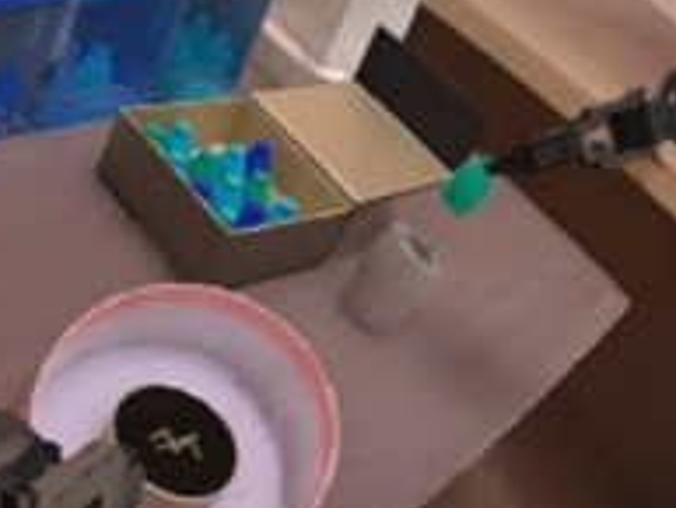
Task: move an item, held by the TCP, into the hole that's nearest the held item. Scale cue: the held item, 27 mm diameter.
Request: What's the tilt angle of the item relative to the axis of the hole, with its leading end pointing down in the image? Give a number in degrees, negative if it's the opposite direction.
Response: -2

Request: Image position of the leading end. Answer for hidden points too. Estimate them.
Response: (451, 204)

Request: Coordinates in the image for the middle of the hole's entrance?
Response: (418, 248)

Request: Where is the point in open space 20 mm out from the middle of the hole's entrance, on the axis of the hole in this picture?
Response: (438, 227)

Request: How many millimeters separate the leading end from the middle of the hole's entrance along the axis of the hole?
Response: 36.8 mm

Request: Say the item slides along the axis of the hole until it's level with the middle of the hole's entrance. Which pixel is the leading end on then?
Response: (414, 242)
